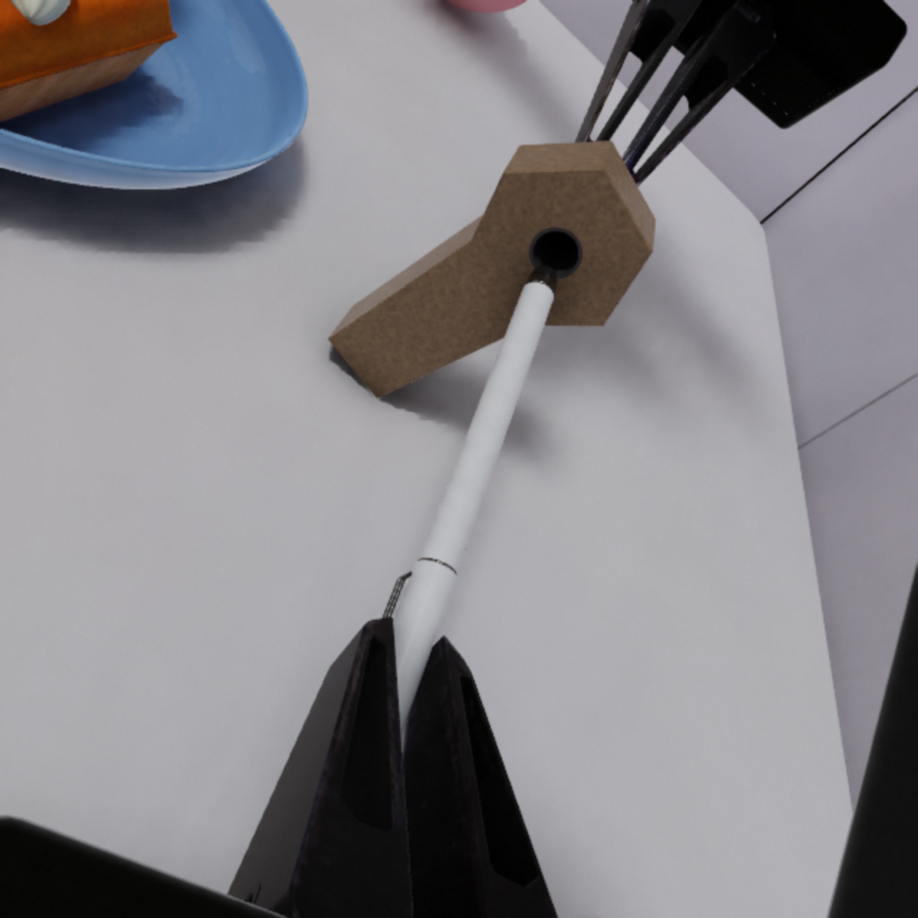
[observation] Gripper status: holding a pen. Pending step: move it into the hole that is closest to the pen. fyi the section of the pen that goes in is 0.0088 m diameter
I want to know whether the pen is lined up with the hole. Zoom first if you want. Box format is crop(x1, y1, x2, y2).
crop(440, 200, 630, 390)
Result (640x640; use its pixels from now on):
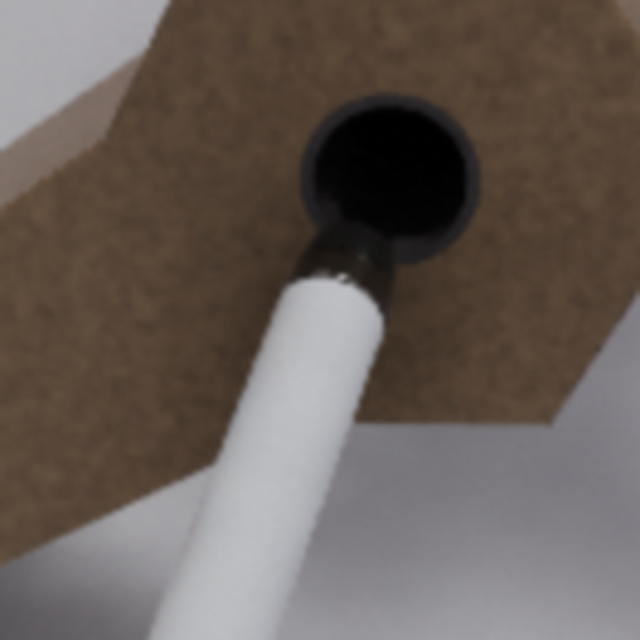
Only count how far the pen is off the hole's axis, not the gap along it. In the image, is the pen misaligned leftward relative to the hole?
Yes
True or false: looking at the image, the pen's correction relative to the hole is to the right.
True
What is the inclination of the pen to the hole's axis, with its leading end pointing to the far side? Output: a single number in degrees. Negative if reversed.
-20.6
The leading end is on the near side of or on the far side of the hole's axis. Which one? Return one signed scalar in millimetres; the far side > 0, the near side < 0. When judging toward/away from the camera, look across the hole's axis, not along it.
3
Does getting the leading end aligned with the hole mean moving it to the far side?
No
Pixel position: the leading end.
(360,238)
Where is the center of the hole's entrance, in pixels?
(389,181)
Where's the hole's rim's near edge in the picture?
(414,110)
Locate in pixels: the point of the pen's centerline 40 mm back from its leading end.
(218,618)
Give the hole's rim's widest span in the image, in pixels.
156 px
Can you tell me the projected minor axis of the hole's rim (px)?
146 px
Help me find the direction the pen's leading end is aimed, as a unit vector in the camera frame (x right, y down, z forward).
[0.31, -0.82, 0.48]
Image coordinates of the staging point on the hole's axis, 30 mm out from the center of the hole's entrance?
(332,346)
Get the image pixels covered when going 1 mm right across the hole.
12.3
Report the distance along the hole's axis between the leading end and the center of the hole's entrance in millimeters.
5 mm
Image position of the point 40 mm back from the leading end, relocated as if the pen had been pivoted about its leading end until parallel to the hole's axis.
(274,479)
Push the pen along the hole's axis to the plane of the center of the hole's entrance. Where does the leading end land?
(369,212)
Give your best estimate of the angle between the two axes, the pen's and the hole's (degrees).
20.7°
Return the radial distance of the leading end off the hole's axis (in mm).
3 mm
